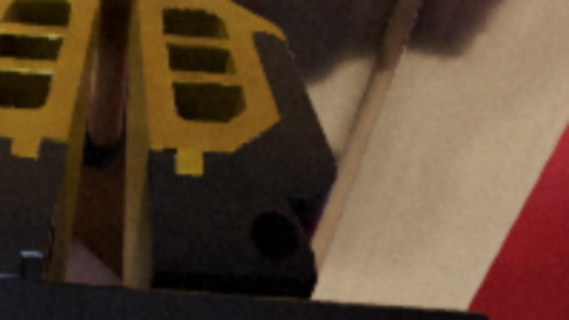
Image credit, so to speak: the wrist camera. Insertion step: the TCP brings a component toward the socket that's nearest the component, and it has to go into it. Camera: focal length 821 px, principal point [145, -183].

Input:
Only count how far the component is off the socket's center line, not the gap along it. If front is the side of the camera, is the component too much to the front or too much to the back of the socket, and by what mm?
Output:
Too much to the back, 3 mm.
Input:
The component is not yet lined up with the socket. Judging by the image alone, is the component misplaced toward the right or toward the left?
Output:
Toward the right
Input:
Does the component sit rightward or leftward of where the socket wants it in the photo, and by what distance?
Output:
Rightward, 2 mm
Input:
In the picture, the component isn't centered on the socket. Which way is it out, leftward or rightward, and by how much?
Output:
Rightward, 2 mm
